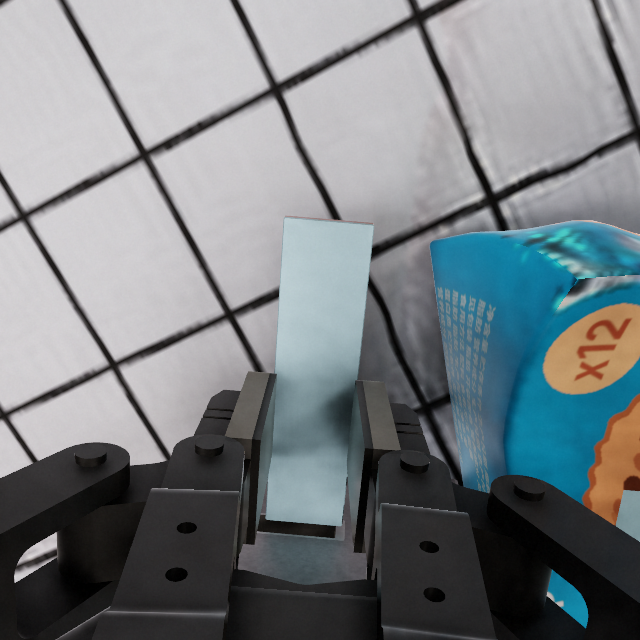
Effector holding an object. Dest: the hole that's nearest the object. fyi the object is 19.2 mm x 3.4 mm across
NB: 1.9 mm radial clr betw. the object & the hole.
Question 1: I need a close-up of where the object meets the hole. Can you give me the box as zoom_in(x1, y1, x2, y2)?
zoom_in(80, 300, 410, 630)
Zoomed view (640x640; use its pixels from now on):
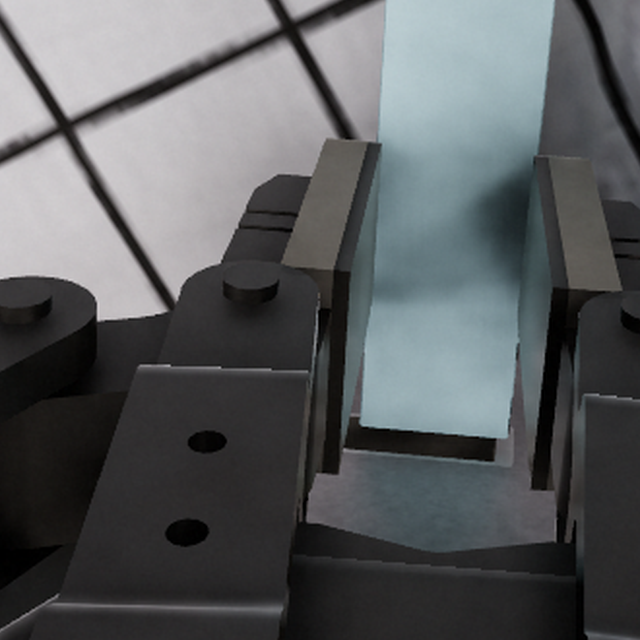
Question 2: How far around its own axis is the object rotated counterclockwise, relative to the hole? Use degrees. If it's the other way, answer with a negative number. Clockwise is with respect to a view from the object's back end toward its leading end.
+1
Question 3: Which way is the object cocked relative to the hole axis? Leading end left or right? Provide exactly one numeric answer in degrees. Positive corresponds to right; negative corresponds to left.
-1
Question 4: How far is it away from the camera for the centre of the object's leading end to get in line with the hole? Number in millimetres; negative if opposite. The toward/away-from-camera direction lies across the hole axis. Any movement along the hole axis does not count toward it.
-0.2
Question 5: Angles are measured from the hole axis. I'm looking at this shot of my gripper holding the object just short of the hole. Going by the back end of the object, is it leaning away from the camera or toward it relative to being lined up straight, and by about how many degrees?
Toward the camera, 3°
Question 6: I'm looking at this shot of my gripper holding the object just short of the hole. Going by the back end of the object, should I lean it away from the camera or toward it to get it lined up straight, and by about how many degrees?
Away from the camera, 3°
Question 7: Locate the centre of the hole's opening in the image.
(407, 437)
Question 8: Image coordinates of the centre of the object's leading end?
(434, 424)
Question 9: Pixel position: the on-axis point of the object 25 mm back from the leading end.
(448, 255)
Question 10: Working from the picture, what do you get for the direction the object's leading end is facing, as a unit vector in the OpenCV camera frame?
[-0.08, 0.93, 0.35]
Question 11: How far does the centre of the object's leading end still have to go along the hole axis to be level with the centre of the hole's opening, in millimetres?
2.1 mm
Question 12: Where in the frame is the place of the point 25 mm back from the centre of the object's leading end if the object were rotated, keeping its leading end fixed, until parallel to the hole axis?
(446, 250)
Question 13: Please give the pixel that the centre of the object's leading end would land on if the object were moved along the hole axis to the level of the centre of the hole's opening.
(433, 438)
